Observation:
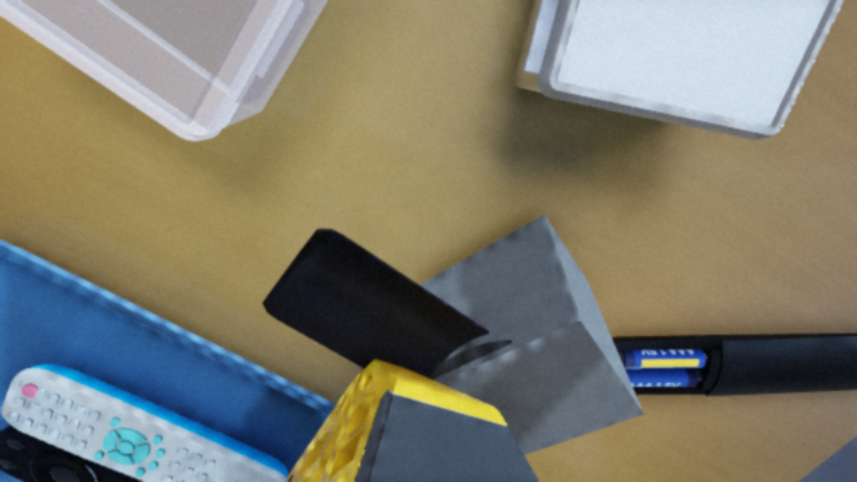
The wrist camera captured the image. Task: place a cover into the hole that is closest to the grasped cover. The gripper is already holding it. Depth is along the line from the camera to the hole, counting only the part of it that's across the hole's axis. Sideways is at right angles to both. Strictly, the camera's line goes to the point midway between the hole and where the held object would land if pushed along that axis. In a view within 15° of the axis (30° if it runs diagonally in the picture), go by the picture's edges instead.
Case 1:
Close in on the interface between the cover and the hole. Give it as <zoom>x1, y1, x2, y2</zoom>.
<zoom>250, 140, 570, 460</zoom>
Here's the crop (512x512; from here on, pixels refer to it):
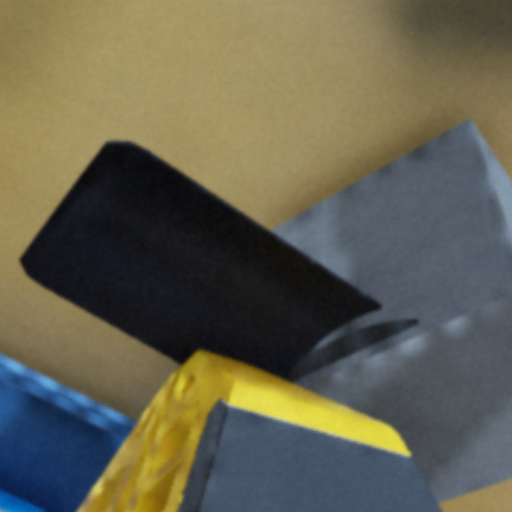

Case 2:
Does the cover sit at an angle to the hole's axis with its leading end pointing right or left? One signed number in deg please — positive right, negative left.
17

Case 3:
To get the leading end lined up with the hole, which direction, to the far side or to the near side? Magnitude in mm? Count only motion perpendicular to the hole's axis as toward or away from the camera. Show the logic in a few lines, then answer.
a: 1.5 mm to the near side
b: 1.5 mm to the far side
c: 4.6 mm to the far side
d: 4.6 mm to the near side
Leading end at (318, 350), hole at (339, 348)
Gap along the axis ≈ 5.7 mm
Pushed straight in, it lands at (334, 369)
Its miss has a component of 12.6 px to the near side
Scale that way ≈ 2.75 px/mm
Offset = 12.6 / 2.75 = 4.6 mm
Answer: c

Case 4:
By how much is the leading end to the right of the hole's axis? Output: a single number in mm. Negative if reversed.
-3.5
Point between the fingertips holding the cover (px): (210, 368)
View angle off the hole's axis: 58°
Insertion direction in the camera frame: [0.58, 0.76, 0.29]
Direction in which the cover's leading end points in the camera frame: [0.79, 0.55, 0.28]
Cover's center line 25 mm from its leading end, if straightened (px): (242, 260)
